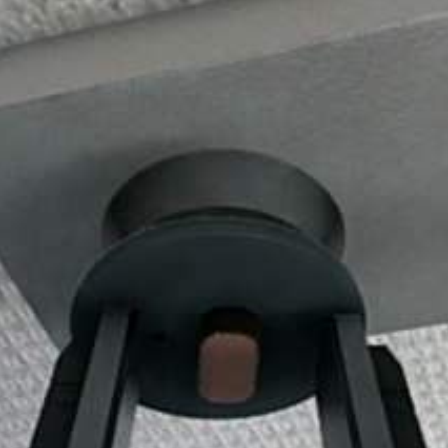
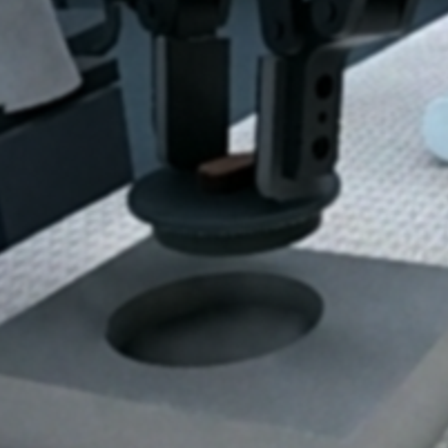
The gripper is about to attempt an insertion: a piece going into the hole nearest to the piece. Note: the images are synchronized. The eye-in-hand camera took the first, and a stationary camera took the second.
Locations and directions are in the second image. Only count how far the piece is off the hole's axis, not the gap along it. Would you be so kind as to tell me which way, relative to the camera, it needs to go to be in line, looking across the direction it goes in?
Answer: Toward the camera

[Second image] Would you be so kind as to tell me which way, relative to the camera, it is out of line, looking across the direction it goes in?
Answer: Away from the camera

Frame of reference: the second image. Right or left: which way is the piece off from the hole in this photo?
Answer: It's off to the right.
